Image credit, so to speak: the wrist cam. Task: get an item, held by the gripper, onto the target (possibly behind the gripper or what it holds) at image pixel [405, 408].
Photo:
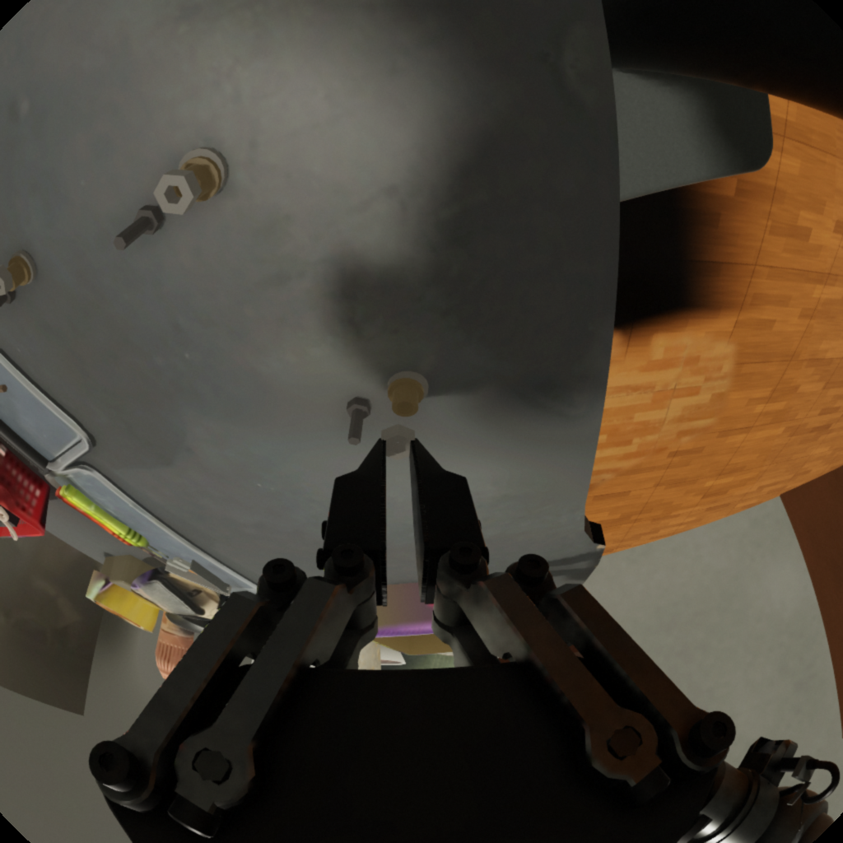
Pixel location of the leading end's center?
(397, 437)

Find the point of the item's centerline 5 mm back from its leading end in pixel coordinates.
(397, 448)

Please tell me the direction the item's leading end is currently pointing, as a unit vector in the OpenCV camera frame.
[-0.06, -0.71, 0.70]

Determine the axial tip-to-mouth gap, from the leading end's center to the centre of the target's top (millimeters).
15.2 mm

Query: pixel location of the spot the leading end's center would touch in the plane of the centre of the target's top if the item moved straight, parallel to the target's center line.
(399, 404)

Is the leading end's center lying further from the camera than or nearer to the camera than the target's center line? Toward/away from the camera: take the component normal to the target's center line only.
nearer

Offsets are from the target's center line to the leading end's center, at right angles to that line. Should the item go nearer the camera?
No

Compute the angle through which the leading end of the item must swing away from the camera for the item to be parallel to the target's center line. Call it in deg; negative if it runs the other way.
-4

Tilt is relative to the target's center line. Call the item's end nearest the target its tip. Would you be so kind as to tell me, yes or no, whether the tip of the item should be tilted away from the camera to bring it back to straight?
No
